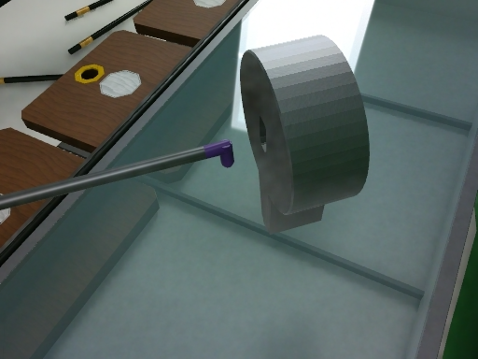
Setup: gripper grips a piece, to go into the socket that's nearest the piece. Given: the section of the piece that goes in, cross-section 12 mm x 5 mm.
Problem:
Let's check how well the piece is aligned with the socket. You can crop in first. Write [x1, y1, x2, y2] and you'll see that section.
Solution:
[100, 30, 280, 210]
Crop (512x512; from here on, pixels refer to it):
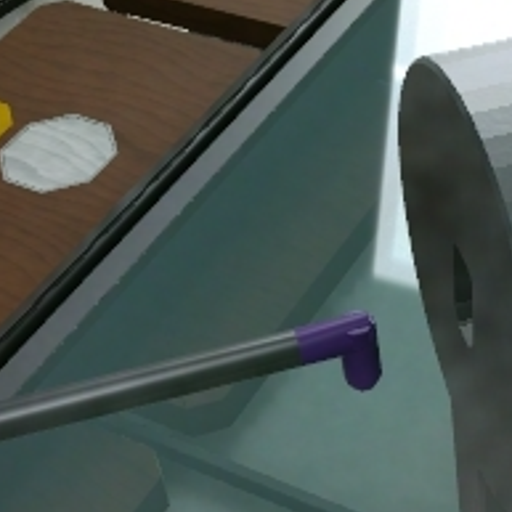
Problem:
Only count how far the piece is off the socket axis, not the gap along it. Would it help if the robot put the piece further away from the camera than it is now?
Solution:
No
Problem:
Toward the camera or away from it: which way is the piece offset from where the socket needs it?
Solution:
Away
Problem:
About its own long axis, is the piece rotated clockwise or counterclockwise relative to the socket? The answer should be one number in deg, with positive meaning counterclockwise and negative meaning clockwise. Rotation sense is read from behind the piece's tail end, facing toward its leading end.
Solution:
+5.3
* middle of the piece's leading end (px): x=377, y=347
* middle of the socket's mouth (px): x=463, y=298
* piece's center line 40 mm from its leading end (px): x=82, y=421
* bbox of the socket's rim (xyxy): [453, 243, 472, 346]
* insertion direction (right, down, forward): [0.96, -0.25, 0.13]
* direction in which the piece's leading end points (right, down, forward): [0.96, -0.25, 0.12]
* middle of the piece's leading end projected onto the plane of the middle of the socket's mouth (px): x=463, y=326
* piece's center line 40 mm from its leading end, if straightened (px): x=82, y=422
